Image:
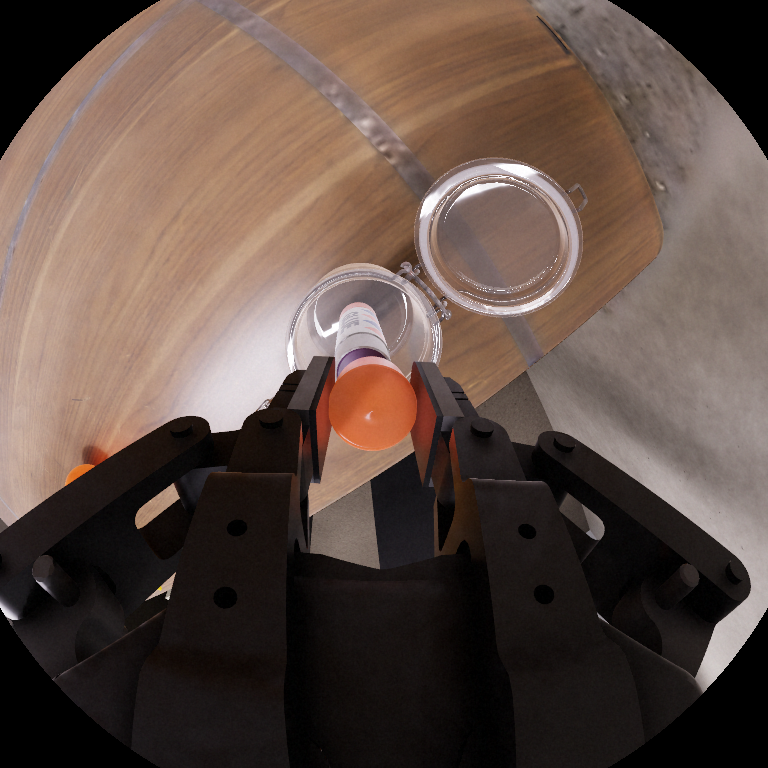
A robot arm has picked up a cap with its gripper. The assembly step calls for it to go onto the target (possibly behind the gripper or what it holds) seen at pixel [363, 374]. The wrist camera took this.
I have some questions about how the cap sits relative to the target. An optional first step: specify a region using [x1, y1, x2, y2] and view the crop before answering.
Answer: [310, 310, 460, 460]
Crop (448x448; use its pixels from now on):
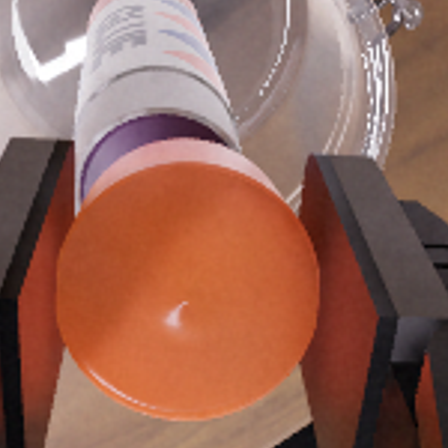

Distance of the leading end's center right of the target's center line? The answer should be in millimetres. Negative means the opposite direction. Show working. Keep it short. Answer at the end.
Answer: Leading end at (183,247), target at (160,192)
Gap along the axis ≈ 16.6 mm
Pushed straight on, it lands at (175,194)
Its miss has a component of 14.2 px right
Scale that way ≈ 7.11 px/mm
Offset = 14.2 / 7.11 = 2.0 mm
Answer: 2.0

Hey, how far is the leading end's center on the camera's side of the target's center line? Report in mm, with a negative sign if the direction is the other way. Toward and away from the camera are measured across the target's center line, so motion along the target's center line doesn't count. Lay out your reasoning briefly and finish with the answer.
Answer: Leading end at (183,247), target at (160,192)
Gap along the axis ≈ 16.6 mm
Pushed straight on, it lands at (175,194)
Its miss has a component of 3.9 px farther from the camera
Scale that way ≈ 6.51 px/mm
Offset = 3.9 / 6.51 = 0.6 mm
Answer: -0.6

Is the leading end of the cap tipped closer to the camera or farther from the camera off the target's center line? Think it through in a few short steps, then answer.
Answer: If it were straight, the cap would be seen about 27° from end-on
It's seen about 12° from end-on
Its back end leans 27 - 12 = 15° closer to the camera, so its leading end points farther from the camera
Answer: farther

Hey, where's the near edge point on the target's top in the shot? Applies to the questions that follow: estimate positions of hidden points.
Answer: (149,107)

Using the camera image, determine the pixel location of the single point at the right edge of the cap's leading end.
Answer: (291,233)

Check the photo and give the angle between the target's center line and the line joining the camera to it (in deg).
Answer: 24°

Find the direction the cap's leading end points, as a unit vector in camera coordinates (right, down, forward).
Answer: [-0.06, -0.17, 0.98]

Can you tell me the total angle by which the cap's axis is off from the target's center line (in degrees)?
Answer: 16°
